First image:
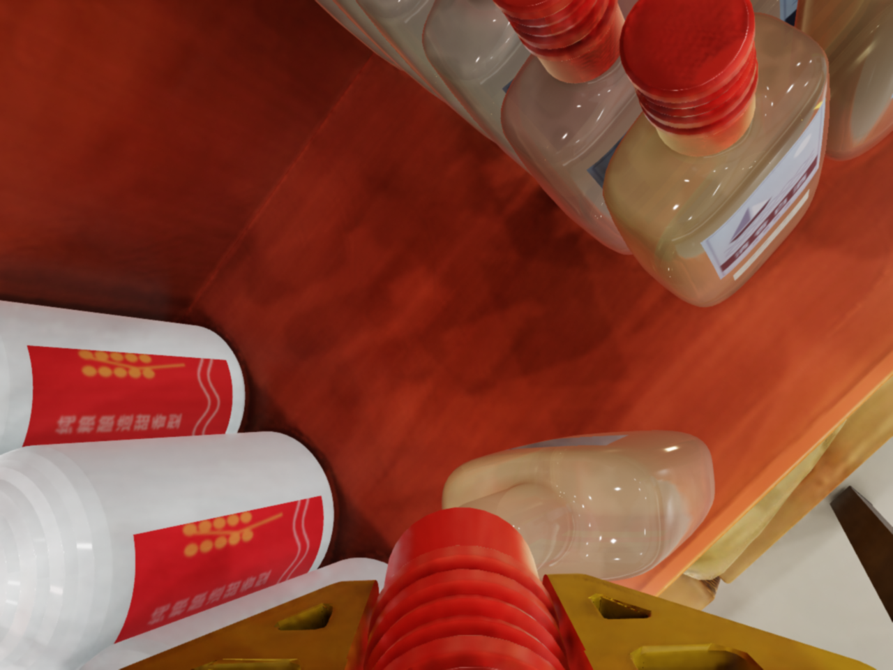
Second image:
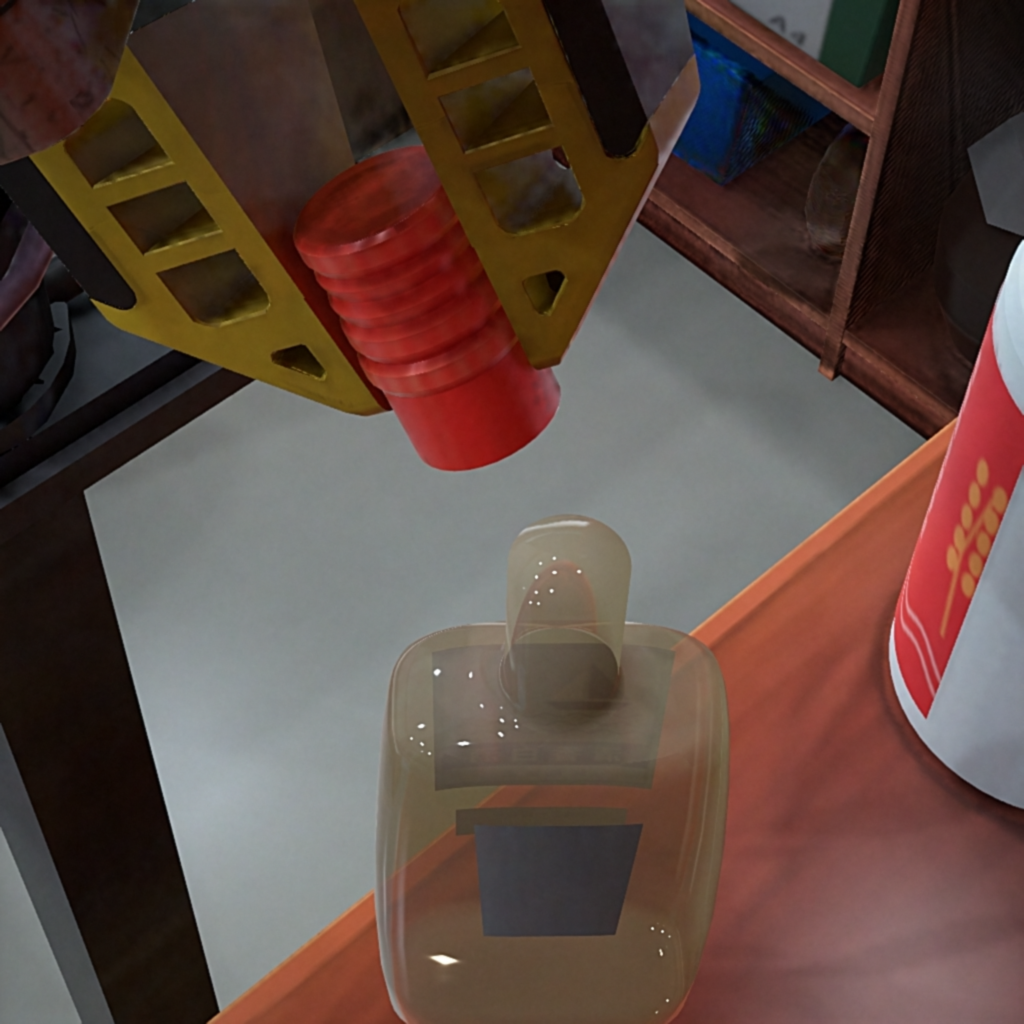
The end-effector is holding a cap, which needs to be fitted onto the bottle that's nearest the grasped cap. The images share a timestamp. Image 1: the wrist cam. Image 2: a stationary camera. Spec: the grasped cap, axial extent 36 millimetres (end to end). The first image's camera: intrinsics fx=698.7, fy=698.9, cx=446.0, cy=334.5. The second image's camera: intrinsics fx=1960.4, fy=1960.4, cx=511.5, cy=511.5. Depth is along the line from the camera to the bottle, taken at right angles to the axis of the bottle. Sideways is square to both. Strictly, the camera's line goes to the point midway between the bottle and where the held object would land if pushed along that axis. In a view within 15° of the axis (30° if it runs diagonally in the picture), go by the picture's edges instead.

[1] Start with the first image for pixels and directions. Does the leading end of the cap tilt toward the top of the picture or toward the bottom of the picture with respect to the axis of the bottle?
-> up
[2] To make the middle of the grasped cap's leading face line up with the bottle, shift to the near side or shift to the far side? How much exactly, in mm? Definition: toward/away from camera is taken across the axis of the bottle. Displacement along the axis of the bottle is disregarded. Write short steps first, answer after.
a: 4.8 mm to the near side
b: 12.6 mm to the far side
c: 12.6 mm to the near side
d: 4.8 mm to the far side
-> The first image: leading end at (461, 576), bottle at (483, 548)
The second image: leading end at (489, 421), bottle at (569, 564)
Let g be the gap along the axis, d the offset away from the first image's camera, and s the offset downward in the first image
s ≈ 2.3 mm
In the first image it looks 4.5 mm out along the axis: 0.42 g + 0.91 d - 0.02 s = 4.5
In the second image it looks -12.0 mm across the axis (right is positive): 0.86 d - 0.52 s = -12.0
Solving: g = 38.0 mm, d = -12.6 mm
Final answer: b
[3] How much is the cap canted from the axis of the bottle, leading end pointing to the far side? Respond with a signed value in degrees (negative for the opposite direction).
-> 16
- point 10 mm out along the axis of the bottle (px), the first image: (462, 558)
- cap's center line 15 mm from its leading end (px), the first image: (464, 637)
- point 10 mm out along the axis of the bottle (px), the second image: (572, 524)
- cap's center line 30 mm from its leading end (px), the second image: (394, 237)
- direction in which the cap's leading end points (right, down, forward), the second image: [0.38, 0.73, 0.57]
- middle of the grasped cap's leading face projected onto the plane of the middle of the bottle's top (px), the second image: (486, 582)
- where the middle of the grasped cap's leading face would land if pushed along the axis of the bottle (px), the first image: (542, 531)
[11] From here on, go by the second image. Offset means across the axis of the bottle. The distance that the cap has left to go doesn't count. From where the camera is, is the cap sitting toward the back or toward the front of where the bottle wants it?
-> front
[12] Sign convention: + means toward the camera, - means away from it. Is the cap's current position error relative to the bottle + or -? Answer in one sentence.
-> The error is +.
